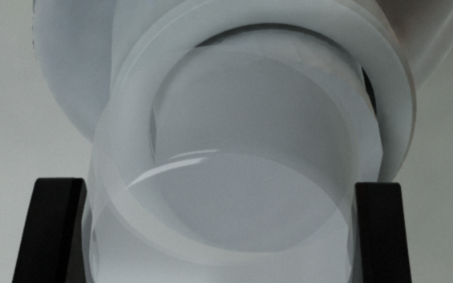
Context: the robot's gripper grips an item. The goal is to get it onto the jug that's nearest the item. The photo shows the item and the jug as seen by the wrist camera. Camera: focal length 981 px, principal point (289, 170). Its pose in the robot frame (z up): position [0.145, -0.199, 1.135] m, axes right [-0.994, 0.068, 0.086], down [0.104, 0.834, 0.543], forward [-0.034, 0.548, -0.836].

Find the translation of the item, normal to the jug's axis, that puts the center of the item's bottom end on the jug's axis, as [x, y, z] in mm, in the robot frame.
[-7.5, 3.1, 0.0]

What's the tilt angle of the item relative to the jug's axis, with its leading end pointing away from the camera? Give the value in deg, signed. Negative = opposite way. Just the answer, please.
-3

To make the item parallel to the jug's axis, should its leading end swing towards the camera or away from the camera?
away

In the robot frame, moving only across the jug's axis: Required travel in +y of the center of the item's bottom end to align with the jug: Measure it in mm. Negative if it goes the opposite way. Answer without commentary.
+3

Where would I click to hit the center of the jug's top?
(269, 162)

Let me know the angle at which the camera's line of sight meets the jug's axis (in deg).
33

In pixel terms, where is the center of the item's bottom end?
(226, 163)

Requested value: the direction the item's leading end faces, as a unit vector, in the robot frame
[-0.07, -0.05, -1.00]

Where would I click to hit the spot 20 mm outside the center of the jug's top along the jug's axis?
(278, 230)

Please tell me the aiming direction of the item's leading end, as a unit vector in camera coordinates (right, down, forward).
[-0.02, -0.59, 0.81]

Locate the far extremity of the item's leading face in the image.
(237, 264)

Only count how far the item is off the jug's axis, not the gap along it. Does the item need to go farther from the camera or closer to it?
Farther from the camera, by 3 mm.

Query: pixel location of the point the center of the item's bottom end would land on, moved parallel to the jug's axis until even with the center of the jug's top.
(225, 152)
